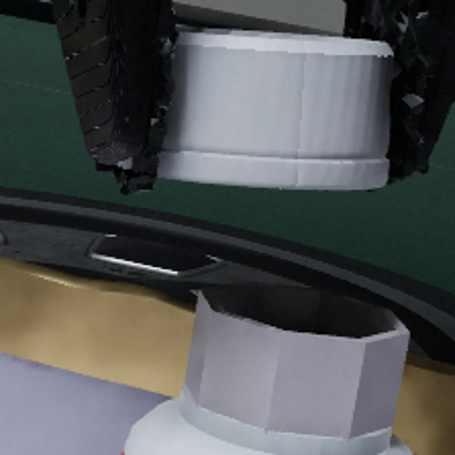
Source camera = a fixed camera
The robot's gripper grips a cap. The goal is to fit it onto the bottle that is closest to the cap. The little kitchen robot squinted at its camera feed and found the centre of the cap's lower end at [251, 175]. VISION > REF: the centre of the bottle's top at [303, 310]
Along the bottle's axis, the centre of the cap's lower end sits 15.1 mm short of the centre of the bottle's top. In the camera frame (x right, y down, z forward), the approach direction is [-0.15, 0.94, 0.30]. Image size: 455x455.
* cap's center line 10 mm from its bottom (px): [257, 83]
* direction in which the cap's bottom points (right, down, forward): [-0.06, 0.98, 0.19]
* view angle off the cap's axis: 85°
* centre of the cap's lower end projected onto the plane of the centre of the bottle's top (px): [229, 307]

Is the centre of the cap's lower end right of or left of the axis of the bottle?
left

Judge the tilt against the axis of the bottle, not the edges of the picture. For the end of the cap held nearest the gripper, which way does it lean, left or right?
left

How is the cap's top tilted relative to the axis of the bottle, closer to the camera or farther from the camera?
farther

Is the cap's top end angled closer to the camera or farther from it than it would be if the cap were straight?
It's angled farther from the camera.

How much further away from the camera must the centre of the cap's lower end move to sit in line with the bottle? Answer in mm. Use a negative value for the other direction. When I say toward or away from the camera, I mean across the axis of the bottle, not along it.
5

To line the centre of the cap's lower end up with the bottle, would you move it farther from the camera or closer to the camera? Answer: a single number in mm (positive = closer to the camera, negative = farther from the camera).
-5
